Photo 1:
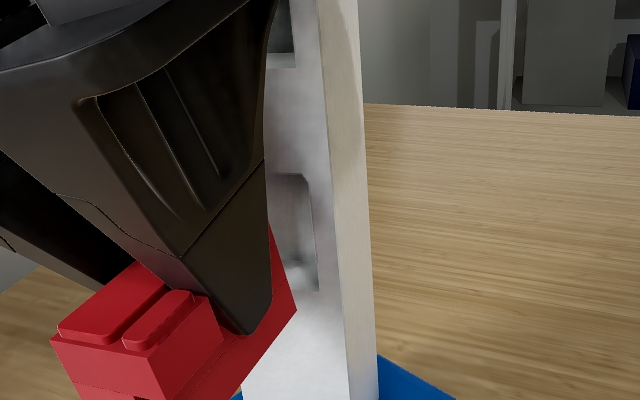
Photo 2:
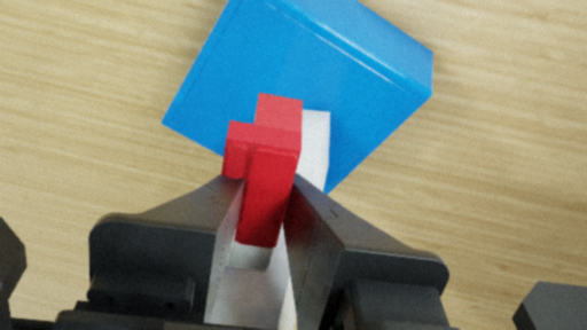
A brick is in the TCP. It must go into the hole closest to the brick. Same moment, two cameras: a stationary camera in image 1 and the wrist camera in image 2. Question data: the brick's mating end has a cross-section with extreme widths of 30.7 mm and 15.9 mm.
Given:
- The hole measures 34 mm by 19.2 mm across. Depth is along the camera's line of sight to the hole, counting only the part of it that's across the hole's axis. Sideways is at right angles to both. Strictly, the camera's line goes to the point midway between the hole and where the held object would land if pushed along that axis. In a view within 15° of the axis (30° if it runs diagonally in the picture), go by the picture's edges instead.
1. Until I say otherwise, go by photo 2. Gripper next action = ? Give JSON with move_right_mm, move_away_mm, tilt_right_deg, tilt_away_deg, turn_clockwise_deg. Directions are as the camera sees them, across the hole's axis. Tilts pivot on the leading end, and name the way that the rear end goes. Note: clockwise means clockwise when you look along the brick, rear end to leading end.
{"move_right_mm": -2.5, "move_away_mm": 0.8, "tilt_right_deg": -12, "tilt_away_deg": 2, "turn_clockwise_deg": 9}
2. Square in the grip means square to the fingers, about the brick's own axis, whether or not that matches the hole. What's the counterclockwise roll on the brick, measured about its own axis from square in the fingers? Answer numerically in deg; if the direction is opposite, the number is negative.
-2
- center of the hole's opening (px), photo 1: (277, 233)
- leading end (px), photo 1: (252, 255)
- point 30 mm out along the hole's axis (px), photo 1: (231, 307)
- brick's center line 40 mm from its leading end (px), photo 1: (139, 373)
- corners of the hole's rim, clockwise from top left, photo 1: (231, 170), (307, 173), (319, 291), (250, 285)
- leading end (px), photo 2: (257, 218)
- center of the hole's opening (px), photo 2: (253, 235)
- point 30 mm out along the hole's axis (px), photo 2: (247, 181)
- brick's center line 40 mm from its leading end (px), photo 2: (274, 139)
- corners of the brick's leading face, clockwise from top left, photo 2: (242, 188), (279, 194), (275, 251), (233, 245)
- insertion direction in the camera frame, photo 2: [0.02, 0.76, 0.65]
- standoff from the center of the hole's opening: 10.5 mm
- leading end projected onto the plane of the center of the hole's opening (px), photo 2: (259, 236)
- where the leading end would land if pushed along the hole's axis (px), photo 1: (267, 232)
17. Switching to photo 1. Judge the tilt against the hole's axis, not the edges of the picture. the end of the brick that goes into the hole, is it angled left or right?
right
